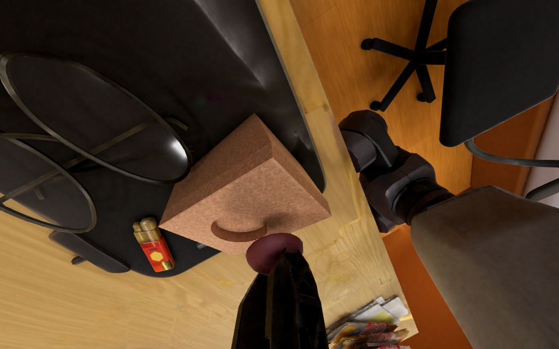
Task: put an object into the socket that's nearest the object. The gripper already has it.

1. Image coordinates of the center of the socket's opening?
[240, 229]
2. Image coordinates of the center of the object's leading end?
[274, 247]
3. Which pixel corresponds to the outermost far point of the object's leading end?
[272, 260]
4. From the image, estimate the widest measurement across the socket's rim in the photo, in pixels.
58
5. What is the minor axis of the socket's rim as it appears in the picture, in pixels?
29
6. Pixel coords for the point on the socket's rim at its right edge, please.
[269, 228]
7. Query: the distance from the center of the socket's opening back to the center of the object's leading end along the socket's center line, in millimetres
20.0
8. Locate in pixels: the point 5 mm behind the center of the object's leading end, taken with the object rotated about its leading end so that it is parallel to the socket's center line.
[274, 255]
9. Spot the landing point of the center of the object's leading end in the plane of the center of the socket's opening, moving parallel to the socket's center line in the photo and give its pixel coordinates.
[272, 222]
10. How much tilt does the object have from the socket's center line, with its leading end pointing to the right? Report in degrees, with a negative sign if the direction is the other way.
-7
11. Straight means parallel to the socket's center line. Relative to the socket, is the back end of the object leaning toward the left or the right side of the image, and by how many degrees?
Toward the right side, 7 degrees
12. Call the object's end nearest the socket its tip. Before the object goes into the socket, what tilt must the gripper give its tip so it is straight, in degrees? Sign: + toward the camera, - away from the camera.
+5°
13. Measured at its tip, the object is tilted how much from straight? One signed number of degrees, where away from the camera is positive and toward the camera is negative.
+5°
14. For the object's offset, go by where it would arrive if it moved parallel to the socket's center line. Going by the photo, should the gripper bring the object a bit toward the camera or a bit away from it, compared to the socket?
A bit away from the camera, 9.6 mm.
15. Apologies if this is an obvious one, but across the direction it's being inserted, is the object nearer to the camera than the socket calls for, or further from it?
nearer
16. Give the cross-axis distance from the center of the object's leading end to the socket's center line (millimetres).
26.7
